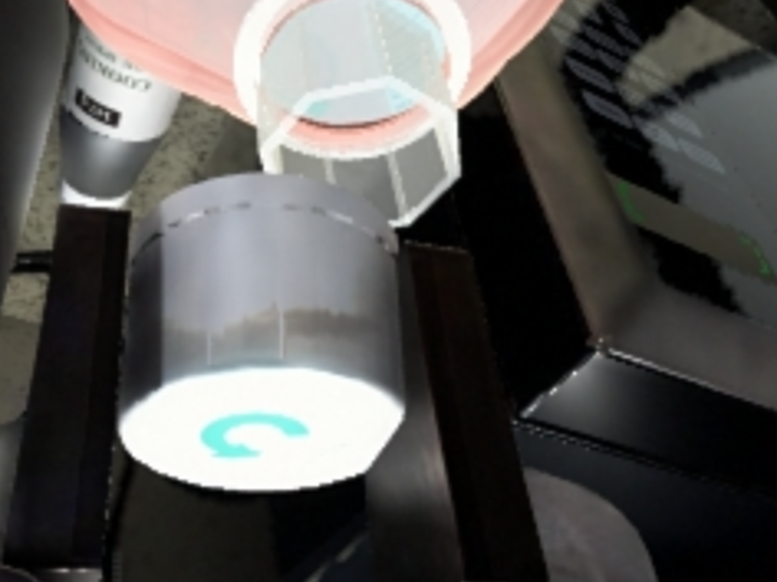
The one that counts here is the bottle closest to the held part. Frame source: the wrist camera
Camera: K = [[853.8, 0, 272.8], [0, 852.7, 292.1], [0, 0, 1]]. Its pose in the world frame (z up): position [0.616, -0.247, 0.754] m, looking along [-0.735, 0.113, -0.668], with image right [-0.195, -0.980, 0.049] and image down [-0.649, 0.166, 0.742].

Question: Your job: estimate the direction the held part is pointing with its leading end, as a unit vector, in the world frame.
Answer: [0.12, -0.06, -0.99]
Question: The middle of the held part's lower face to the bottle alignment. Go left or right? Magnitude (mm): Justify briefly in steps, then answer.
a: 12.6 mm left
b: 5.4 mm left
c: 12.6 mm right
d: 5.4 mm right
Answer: Leading end at (265, 258), bottle at (360, 163)
Gap along the axis ≈ 10.9 mm
Pushed straight on, it lands at (261, 196)
Its miss has a component of 102.1 px left
Scale that way ≈ 8.13 px/mm
Offset = 102.1 / 8.13 = 12.6 mm
=> c
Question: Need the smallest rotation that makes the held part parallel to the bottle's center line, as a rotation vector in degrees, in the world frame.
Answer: [4, 7, 0]
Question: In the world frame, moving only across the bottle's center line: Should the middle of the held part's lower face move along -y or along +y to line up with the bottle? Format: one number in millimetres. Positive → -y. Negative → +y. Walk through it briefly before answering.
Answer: Move right ≈ 12.6 mm, along [-0.07, -1.00, 0.00]
Move to the far side ≈ -3.4 mm, along [-1.00, 0.07, 0.00]
y: 12.6 × -1.0 + -3.4 × 0.07 = -12.8 mm
=> +12.8
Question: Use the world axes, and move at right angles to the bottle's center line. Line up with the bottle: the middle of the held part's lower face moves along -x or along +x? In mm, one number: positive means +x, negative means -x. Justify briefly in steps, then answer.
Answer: Move right ≈ 12.6 mm, along [-0.07, -1.00, 0.00]
Move to the far side ≈ -3.4 mm, along [-1.00, 0.07, 0.00]
x: 12.6 × -0.07 + -3.4 × -1.0 = 2.5 mm
=> +2.5
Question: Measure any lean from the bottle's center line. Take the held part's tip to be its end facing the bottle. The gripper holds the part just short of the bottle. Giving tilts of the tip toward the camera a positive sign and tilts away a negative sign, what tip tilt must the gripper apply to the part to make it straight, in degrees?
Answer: -7°
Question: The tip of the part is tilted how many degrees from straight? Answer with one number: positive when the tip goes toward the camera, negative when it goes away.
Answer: +7°
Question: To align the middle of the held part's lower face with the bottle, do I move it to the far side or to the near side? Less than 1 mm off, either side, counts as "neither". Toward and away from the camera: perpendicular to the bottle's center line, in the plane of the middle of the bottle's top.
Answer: Near side
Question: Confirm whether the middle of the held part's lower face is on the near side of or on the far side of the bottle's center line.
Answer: Far side
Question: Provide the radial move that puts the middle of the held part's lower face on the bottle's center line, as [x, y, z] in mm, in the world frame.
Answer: [2.4, -12.8, 0.0]
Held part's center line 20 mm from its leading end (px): (266, 414)
